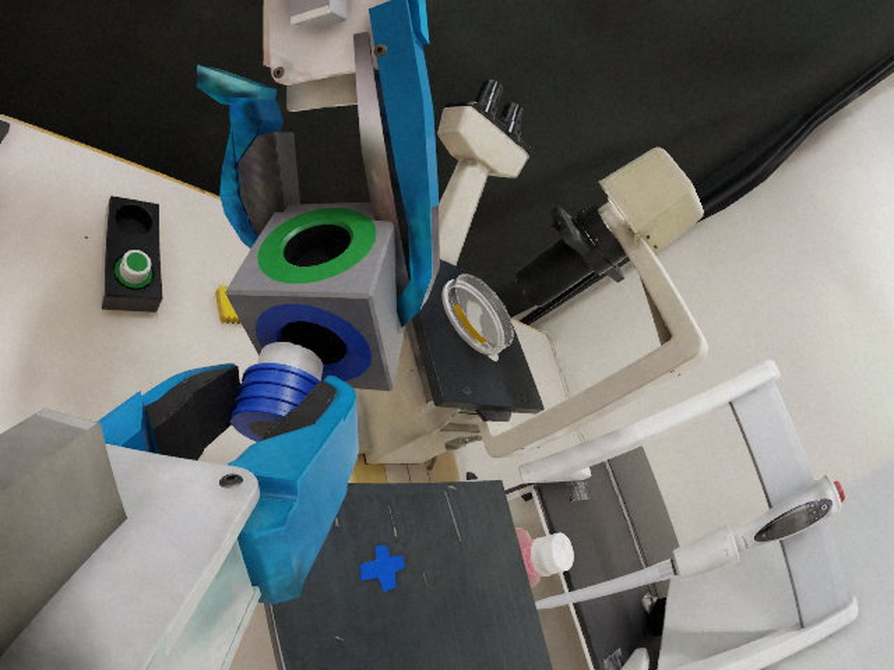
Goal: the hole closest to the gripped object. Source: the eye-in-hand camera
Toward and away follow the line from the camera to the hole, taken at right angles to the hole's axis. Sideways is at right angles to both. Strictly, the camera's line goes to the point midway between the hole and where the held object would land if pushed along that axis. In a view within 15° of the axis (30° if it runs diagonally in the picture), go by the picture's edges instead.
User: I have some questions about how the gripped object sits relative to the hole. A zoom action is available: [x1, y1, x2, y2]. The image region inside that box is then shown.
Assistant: [220, 290, 380, 450]
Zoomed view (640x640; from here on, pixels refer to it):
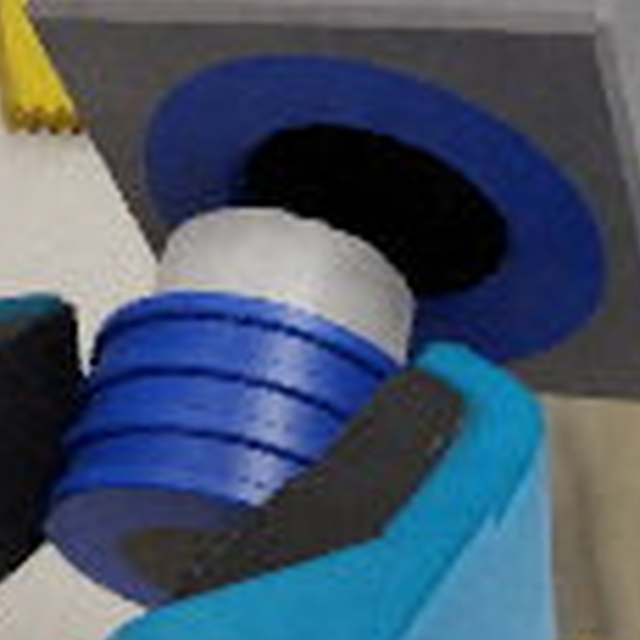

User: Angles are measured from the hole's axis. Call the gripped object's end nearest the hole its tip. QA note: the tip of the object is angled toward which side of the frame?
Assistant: Left

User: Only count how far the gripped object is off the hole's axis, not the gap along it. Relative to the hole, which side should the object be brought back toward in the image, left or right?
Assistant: Right

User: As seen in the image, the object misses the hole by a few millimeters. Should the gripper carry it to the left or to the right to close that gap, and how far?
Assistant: To the right, 7 mm

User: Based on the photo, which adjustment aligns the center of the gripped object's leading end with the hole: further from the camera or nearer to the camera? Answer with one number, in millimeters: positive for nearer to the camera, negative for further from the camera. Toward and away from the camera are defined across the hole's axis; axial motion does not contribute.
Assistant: 12

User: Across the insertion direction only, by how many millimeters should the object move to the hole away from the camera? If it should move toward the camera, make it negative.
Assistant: -12 mm
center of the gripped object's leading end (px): (289, 280)
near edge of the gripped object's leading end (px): (312, 213)
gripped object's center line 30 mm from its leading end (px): (235, 501)
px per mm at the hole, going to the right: 8.3
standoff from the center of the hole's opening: 3 mm
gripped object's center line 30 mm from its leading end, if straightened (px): (215, 492)
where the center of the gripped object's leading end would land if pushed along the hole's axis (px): (297, 258)
